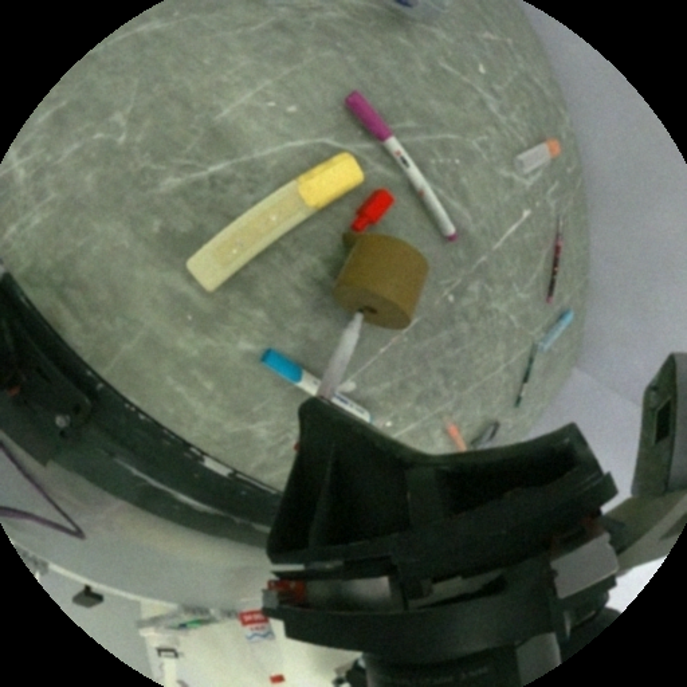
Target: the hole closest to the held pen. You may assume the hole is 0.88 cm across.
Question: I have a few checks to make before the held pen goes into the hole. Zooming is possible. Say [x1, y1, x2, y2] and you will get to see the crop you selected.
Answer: [310, 280, 450, 420]
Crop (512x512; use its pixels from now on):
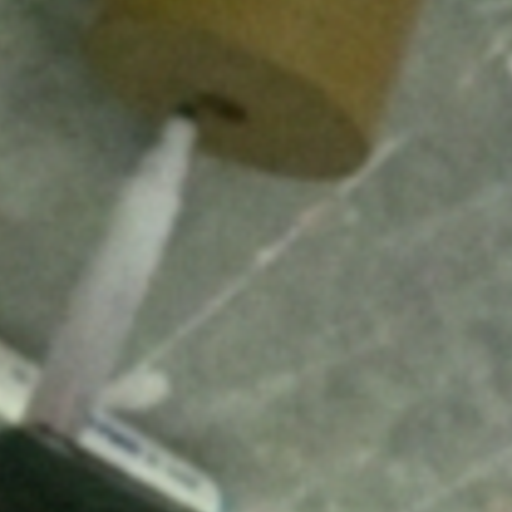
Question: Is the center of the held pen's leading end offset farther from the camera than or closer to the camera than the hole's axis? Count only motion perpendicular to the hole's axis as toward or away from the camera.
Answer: farther
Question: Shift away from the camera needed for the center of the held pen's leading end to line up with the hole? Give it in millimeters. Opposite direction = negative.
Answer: -3.6
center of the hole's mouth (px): [221, 107]
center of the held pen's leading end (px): [190, 105]
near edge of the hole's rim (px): [226, 97]
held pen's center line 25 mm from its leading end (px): [129, 246]
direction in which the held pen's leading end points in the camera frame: [0.39, -0.88, 0.27]
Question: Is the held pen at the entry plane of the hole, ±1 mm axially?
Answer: yes
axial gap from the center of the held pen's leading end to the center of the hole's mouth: 0.5 mm
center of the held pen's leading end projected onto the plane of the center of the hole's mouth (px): [191, 103]
